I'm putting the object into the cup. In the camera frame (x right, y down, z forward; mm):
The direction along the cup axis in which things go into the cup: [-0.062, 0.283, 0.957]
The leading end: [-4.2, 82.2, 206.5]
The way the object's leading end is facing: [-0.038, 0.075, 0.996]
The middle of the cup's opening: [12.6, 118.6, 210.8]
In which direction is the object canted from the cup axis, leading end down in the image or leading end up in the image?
Up
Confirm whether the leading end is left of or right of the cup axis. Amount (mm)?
Left, 17.6 mm
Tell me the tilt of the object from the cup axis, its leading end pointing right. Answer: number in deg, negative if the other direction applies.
1
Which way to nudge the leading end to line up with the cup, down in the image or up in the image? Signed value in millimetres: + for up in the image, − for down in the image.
-33.6
